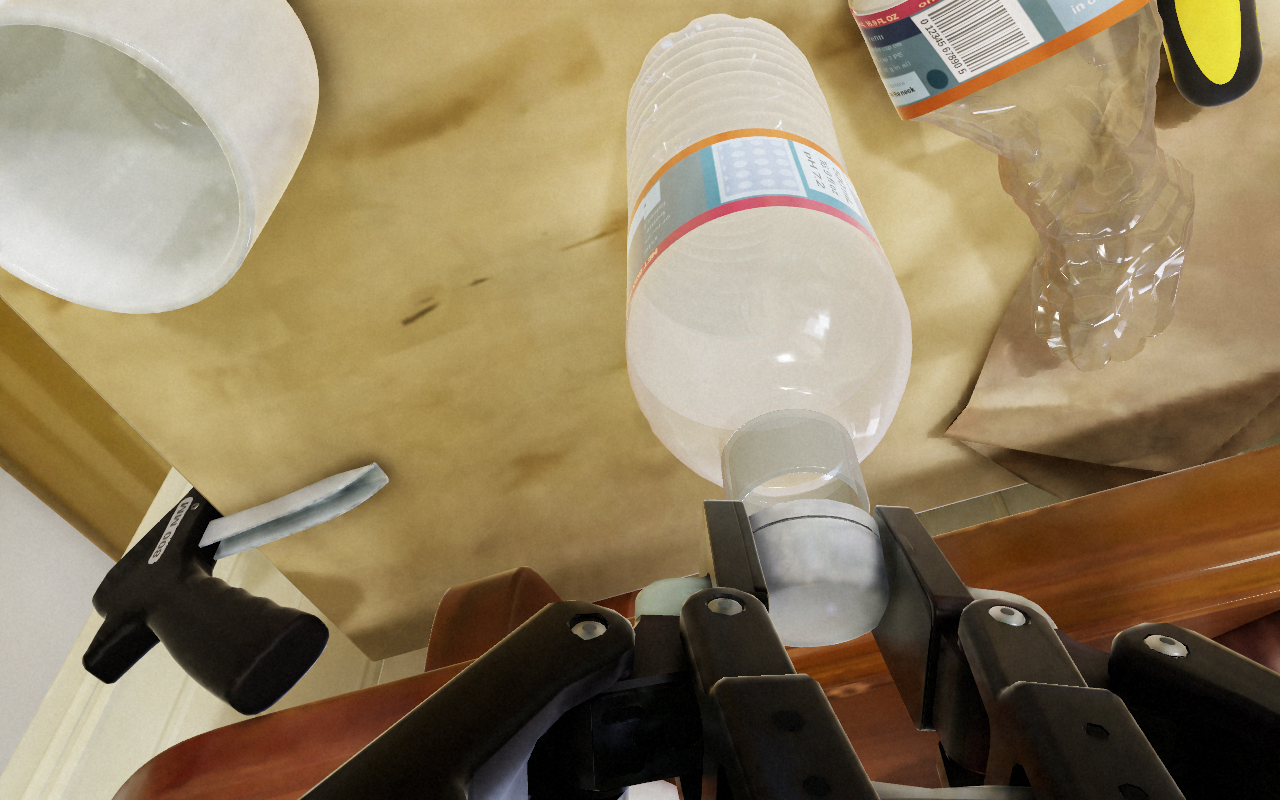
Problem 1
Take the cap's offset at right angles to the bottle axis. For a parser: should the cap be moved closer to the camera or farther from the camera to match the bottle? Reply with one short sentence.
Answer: It should be moved closer to the camera.
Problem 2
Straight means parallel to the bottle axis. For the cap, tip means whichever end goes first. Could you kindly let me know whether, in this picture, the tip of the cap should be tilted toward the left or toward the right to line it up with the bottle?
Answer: The tip should be tilted toward the left.
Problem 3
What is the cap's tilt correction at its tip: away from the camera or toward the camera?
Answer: The tip needs 9° away from the camera.
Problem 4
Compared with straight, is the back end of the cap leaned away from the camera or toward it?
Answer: Away from the camera
